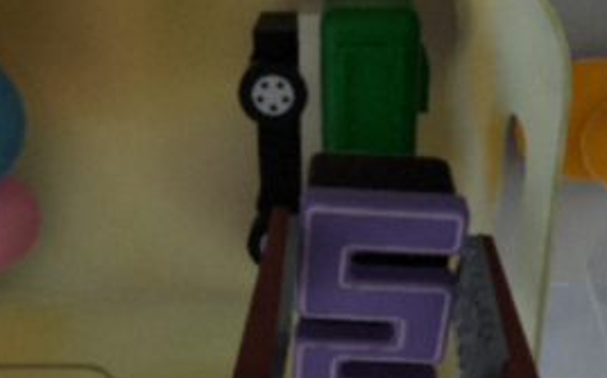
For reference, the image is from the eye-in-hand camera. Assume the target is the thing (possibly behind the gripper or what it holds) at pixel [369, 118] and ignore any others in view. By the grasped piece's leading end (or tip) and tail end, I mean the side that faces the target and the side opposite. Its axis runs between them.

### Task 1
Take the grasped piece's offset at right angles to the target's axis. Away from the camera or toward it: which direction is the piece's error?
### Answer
Away from the camera.
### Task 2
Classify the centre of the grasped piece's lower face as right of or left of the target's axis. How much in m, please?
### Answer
0.0017 m left
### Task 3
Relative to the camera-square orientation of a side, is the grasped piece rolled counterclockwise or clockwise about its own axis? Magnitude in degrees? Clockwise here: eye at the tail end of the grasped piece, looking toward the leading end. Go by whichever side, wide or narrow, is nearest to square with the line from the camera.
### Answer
7.9° clockwise
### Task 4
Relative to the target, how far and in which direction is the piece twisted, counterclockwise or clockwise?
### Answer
It's twisted 3.9° clockwise.
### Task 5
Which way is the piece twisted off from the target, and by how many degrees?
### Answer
Clockwise, 3.9°
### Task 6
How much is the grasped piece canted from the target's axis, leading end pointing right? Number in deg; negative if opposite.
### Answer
-0.7
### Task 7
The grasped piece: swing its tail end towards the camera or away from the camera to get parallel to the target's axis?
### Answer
towards
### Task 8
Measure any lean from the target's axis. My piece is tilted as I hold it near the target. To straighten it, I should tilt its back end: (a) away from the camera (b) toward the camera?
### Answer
b
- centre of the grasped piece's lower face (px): (369, 247)
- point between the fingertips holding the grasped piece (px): (377, 252)
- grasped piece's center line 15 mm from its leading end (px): (371, 280)
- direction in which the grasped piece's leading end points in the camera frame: [-0.02, -0.52, 0.85]
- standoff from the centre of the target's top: 0.0263 m
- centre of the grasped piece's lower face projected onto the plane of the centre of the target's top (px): (367, 205)
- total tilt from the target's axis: 6.6°
